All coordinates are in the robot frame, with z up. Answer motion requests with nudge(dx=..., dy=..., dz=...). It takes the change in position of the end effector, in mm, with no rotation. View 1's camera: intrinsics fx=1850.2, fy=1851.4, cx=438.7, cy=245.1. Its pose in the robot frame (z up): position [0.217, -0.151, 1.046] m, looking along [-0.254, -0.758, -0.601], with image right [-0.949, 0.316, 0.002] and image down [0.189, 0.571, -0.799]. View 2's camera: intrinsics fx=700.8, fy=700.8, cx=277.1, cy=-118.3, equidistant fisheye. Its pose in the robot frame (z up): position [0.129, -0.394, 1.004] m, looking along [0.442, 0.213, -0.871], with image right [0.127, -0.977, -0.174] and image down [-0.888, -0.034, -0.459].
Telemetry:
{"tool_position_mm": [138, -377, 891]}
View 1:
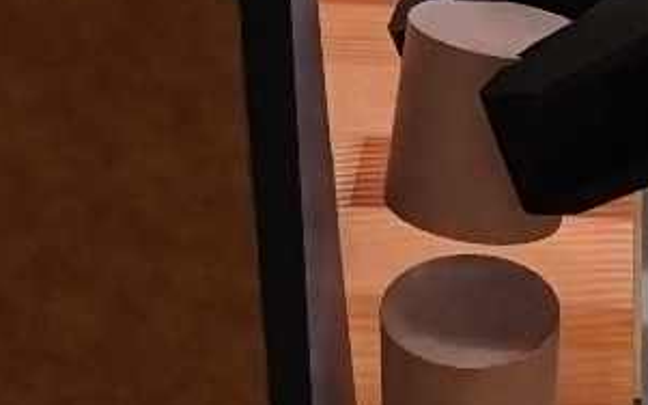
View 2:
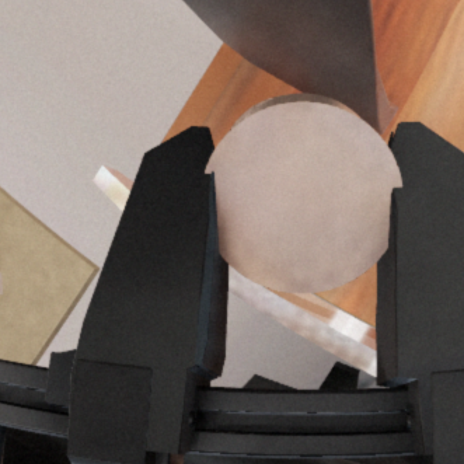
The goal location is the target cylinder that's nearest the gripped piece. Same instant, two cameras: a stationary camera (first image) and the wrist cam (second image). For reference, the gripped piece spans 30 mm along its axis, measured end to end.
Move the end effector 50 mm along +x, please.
nudge(dx=50, dy=0, dz=0)
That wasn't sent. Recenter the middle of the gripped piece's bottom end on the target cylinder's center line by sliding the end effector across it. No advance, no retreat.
nudge(dx=2, dy=5, dz=0)
